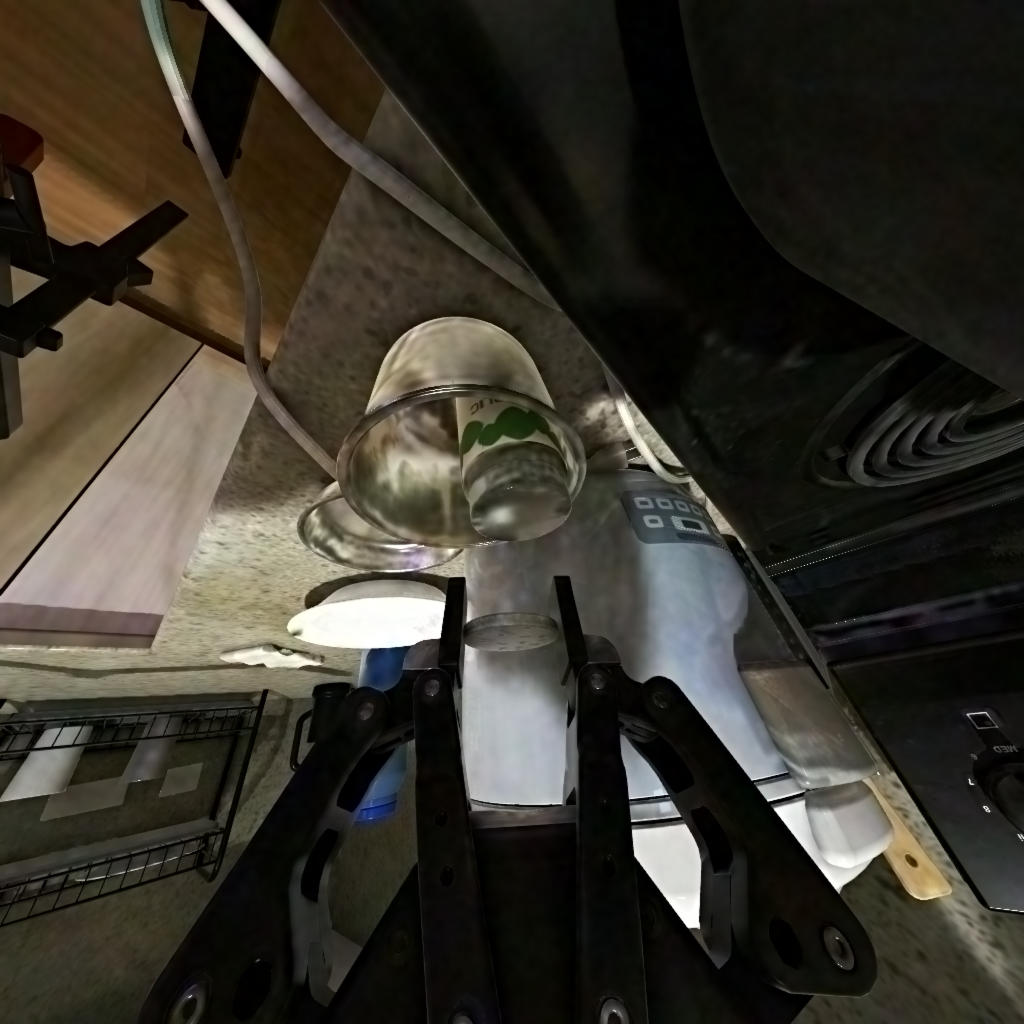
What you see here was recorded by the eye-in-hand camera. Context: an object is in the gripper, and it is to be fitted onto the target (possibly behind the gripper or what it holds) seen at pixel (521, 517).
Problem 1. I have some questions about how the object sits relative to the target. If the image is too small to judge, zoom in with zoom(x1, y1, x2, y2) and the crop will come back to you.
zoom(330, 390, 610, 670)
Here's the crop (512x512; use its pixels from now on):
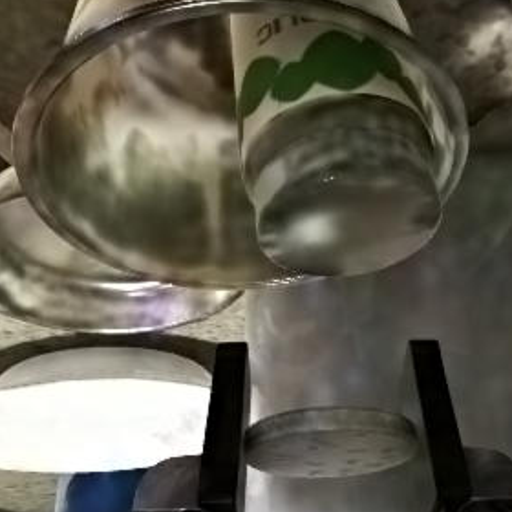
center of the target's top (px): x=350, y=233
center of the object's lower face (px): x=329, y=433
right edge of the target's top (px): x=443, y=219
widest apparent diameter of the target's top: 187 px
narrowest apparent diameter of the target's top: 101 px
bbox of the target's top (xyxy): [258, 174, 443, 279]
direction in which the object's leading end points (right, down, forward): [-0.05, -0.80, 0.59]
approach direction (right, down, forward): [-0.13, -0.82, 0.56]
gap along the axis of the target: 34 mm
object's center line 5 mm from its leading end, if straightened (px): x=332, y=457
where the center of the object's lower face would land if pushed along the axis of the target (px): x=312, y=296
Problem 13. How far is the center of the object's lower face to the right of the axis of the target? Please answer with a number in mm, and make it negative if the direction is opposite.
-11
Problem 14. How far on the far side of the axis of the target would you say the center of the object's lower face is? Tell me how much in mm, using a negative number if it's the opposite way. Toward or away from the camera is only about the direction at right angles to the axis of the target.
27
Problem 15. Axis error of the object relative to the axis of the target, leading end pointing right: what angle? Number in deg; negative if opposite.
4
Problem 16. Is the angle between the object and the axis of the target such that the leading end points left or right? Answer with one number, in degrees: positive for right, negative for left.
4
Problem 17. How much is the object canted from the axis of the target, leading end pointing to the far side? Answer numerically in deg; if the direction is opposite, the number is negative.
3
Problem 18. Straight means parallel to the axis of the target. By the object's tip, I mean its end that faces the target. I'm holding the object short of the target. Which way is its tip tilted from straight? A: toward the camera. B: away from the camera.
B
